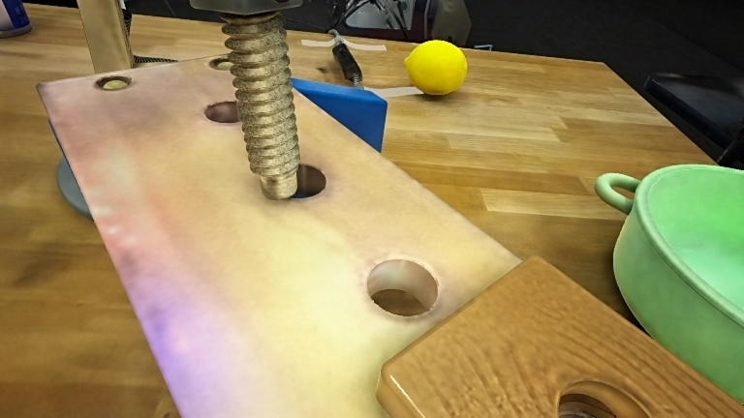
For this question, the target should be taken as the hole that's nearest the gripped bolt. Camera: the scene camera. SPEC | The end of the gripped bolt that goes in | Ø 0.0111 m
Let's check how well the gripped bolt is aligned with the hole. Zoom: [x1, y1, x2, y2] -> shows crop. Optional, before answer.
[140, 0, 450, 310]
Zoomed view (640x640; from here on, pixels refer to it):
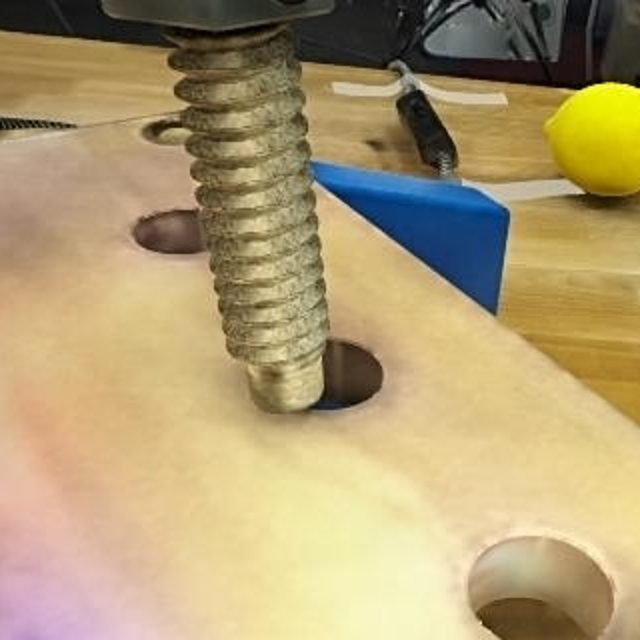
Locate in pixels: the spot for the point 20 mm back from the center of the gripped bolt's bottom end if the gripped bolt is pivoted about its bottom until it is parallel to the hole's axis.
(278, 239)
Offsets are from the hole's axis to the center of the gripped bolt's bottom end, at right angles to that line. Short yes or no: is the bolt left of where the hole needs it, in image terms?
Yes
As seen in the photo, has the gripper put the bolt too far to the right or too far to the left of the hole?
It has put it too far to the left.
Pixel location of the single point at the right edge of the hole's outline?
(383, 370)
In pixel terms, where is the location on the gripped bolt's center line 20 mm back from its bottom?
(262, 236)
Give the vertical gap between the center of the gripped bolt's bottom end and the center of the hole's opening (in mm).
0.9
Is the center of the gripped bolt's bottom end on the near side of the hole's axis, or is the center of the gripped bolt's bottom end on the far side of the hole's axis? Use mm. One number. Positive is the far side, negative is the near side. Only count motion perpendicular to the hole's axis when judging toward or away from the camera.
-5.4
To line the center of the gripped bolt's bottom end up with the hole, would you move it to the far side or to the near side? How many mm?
5.4 mm to the far side
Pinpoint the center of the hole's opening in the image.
(325, 371)
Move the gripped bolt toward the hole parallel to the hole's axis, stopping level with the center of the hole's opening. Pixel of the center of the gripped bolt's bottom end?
(288, 400)
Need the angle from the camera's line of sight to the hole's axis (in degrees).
53
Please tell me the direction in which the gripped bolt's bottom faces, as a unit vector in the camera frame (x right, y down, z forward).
[-0.02, 0.77, 0.64]
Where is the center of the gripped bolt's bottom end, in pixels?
(287, 394)
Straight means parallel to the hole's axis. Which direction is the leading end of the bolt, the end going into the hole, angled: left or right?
right
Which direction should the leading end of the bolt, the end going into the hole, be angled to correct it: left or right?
left
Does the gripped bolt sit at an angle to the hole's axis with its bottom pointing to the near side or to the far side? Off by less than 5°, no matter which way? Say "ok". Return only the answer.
ok
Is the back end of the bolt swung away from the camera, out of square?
Yes
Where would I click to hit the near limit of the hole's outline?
(328, 408)
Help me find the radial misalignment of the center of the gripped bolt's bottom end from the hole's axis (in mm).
7.1
